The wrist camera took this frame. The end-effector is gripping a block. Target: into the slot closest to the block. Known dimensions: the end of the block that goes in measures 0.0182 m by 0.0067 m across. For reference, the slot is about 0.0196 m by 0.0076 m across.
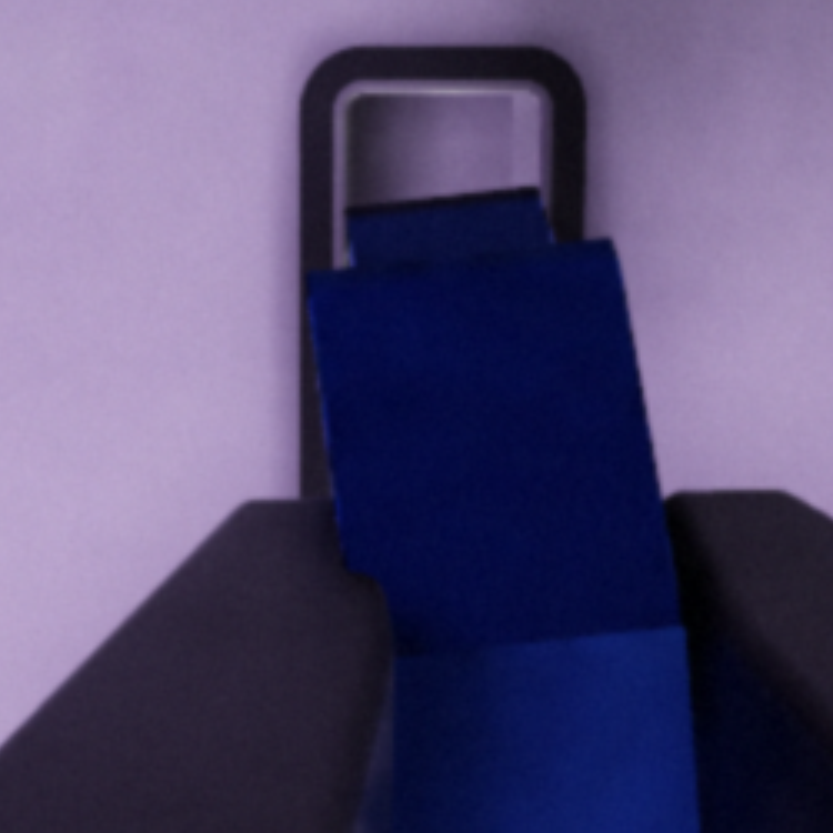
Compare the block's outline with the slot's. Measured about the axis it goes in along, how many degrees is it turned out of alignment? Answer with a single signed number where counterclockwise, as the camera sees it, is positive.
+7 degrees
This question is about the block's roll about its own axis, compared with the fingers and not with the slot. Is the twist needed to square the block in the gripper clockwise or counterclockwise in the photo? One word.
clockwise
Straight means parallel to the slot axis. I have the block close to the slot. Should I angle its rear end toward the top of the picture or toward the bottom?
Top
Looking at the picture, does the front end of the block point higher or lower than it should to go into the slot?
higher
